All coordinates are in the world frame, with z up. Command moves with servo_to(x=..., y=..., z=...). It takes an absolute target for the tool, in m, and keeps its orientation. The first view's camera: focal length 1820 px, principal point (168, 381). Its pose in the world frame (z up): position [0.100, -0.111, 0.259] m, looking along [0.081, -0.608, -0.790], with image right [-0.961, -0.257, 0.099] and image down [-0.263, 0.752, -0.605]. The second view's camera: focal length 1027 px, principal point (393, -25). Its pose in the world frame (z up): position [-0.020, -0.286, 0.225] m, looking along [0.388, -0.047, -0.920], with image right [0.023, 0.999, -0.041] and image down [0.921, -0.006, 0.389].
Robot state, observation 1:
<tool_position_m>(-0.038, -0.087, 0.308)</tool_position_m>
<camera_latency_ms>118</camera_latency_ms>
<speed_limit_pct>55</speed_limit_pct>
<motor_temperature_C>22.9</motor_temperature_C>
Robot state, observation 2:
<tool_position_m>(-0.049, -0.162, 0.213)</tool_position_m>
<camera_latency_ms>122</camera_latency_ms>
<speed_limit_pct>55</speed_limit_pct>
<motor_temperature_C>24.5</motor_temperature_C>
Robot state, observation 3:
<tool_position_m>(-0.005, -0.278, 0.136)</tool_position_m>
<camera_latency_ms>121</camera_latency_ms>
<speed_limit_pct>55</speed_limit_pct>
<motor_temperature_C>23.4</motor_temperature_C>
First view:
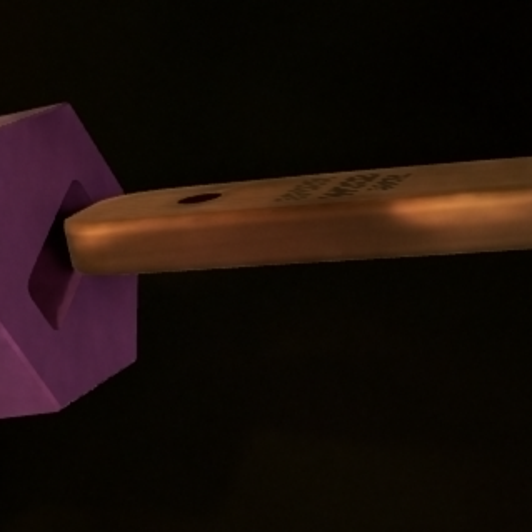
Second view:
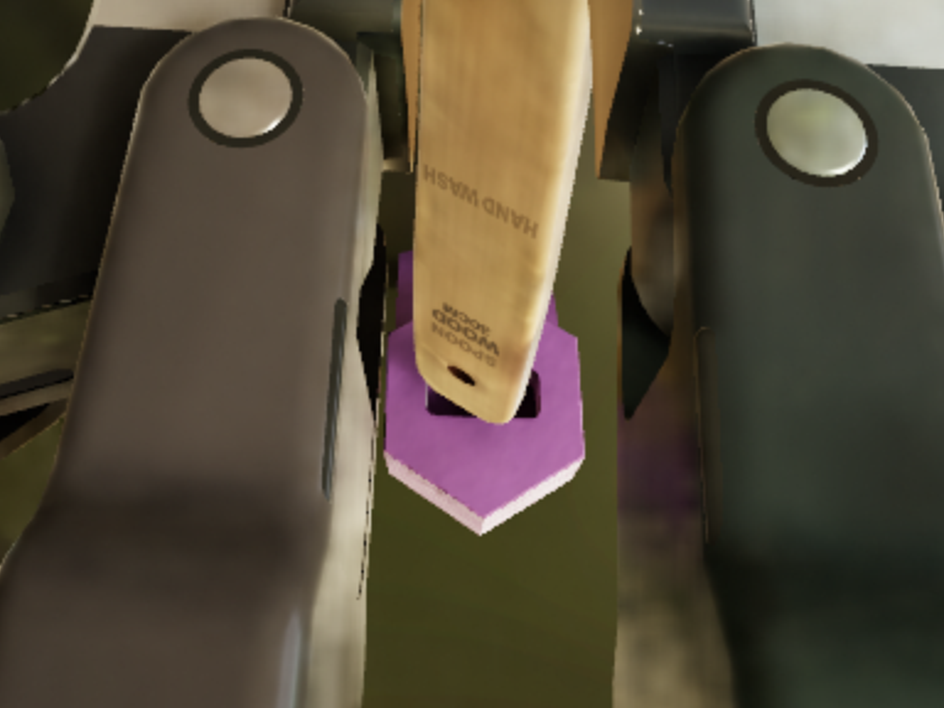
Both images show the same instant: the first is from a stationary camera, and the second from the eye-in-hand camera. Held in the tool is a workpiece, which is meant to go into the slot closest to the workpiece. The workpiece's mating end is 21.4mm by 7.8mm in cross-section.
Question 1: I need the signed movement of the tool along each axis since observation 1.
(0.033, -0.191, -0.172)

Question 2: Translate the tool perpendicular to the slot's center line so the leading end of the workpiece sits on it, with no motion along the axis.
servo_to(x=-0.005, y=-0.275, z=0.136)
